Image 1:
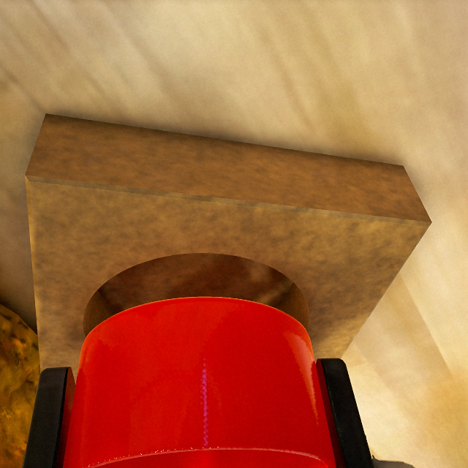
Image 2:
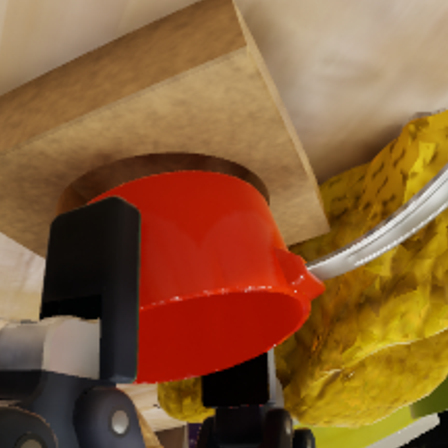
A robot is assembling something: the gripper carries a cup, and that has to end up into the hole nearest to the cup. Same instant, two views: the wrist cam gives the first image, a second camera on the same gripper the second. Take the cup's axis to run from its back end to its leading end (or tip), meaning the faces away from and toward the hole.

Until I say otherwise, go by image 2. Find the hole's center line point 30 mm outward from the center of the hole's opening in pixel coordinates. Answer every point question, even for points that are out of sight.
(170, 317)

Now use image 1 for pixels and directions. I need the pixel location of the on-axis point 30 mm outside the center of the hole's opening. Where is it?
(201, 434)

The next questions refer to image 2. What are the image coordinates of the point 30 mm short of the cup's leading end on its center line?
(187, 336)

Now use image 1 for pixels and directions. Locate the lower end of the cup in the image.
(197, 348)

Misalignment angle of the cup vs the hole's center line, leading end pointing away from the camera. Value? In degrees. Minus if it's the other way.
-9

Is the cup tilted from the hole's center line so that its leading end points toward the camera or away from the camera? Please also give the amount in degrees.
Toward, 9 degrees

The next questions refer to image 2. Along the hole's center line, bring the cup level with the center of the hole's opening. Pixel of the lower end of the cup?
(163, 219)

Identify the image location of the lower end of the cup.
(165, 238)

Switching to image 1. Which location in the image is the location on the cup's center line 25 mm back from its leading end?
(200, 445)

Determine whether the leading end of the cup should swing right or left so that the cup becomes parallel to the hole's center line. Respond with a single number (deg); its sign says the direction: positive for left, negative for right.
0

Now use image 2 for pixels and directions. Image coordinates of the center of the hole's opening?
(163, 218)

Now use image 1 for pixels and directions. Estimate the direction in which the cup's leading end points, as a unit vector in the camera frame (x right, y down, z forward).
[-0.07, -0.81, 0.59]

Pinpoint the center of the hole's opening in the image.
(198, 328)

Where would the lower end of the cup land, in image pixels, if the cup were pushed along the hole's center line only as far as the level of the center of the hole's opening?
(197, 328)
